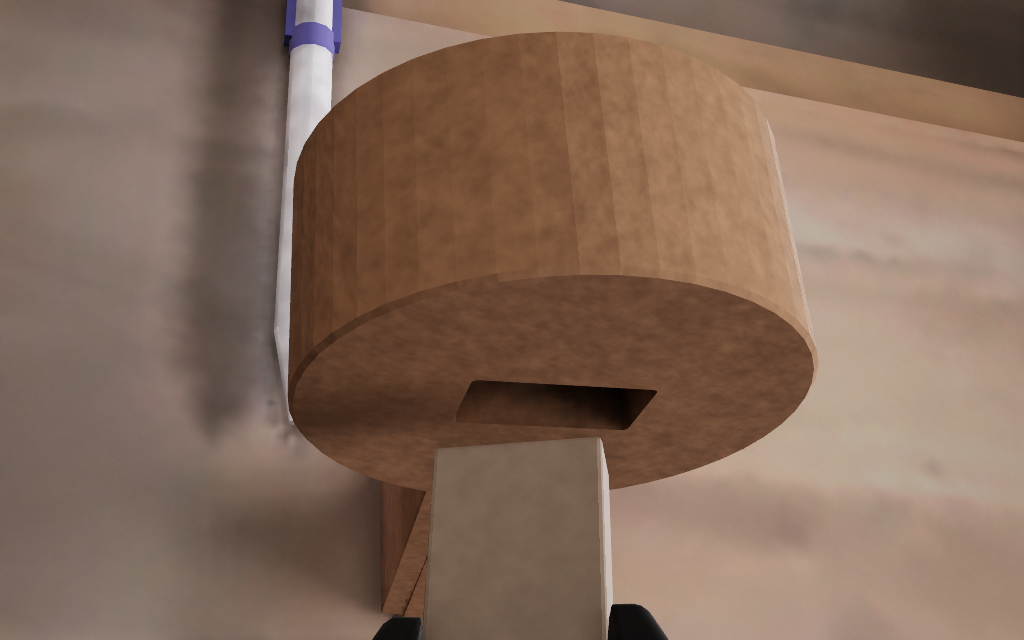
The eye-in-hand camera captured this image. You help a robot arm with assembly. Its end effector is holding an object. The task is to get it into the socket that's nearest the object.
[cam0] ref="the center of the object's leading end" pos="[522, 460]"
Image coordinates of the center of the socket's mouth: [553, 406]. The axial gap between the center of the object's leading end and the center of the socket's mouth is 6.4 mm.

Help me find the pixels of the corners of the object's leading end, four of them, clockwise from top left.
[433, 446], [601, 434], [608, 474], [448, 485]

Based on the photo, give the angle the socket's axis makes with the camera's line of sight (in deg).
65.6

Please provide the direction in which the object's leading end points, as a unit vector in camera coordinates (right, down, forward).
[0.02, -0.78, 0.62]

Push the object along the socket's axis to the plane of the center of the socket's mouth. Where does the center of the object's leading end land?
[518, 407]

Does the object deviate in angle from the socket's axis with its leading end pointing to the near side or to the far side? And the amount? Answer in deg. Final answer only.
10.0° to the far side

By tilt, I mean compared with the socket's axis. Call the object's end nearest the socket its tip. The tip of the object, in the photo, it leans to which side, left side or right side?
right

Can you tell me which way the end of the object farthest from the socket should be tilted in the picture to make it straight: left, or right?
Right

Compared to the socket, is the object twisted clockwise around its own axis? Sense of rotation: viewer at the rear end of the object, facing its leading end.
no

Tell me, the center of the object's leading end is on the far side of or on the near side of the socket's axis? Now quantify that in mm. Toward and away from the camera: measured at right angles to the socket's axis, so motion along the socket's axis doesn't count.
0 mm

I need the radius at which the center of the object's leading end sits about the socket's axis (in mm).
4
